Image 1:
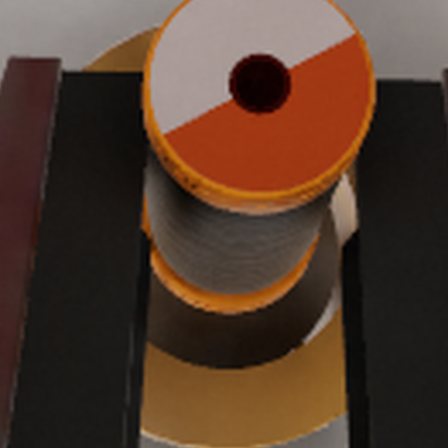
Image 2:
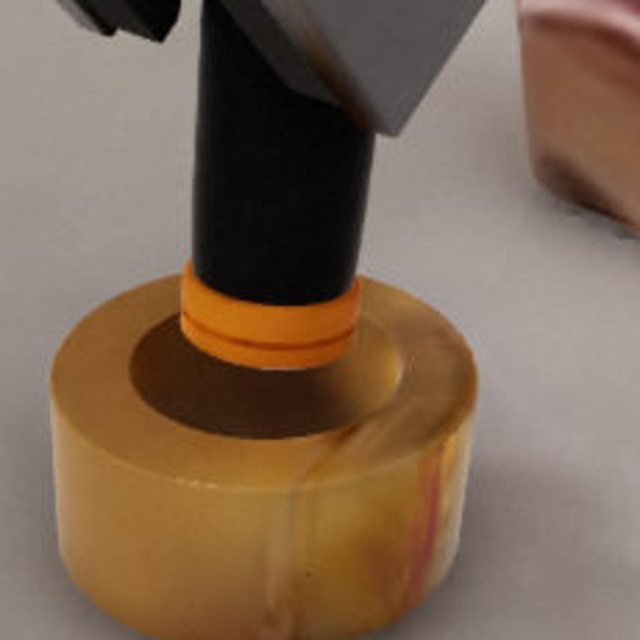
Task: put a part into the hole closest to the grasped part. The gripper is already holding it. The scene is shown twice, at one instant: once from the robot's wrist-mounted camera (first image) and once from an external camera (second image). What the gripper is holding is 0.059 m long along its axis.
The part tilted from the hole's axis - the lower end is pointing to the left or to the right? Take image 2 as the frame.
Left
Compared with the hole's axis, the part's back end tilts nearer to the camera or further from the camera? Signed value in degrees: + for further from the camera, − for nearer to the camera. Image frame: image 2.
4
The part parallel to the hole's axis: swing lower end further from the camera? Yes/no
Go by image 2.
Yes
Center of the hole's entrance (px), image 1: [224, 230]
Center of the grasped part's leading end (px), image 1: [229, 227]
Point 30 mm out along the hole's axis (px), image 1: [241, 199]
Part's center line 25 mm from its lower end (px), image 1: [240, 176]
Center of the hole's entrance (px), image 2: [265, 363]
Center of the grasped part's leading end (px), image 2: [267, 332]
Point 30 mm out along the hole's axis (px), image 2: [273, 73]
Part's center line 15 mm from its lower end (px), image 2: [280, 187]
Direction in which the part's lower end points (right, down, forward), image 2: [-0.09, 0.83, 0.55]
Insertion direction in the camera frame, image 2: [-0.04, 0.79, 0.61]
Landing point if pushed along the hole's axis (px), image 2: [267, 364]
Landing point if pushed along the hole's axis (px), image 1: [227, 230]
